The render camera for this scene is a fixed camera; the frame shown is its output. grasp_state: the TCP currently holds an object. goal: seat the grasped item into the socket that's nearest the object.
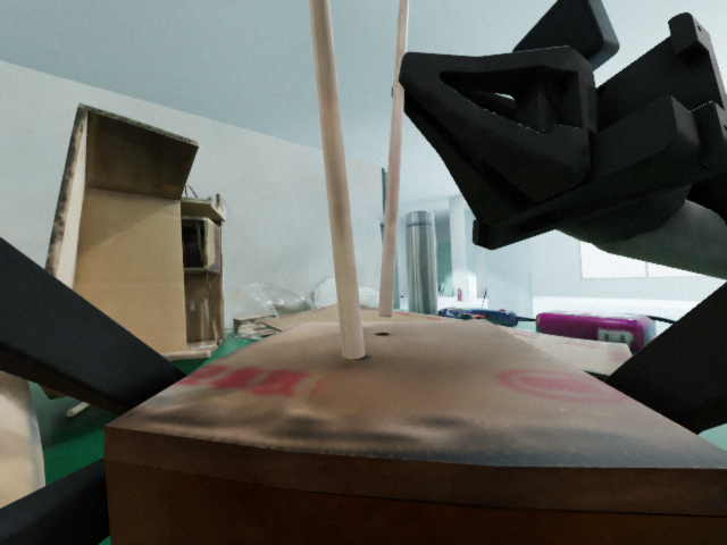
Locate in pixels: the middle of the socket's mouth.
(381, 334)

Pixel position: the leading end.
(385, 316)

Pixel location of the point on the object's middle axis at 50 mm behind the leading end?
(393, 177)

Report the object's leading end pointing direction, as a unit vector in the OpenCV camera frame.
[-0.08, 0.97, -0.24]

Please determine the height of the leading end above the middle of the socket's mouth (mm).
4.7 mm

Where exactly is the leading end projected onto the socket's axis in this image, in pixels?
(381, 318)

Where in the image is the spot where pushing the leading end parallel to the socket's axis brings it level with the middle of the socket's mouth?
(385, 332)

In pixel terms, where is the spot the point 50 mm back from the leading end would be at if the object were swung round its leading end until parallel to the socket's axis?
(379, 160)

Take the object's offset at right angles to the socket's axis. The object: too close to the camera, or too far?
Too far

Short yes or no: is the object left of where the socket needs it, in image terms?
No

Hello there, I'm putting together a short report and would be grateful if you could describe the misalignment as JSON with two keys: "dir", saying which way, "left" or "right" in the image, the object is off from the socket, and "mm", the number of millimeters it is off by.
{"dir": "right", "mm": 1.2}

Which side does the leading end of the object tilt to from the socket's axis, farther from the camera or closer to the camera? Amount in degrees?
Closer, 13°

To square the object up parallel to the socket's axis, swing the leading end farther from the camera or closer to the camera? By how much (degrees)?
Farther, 13°
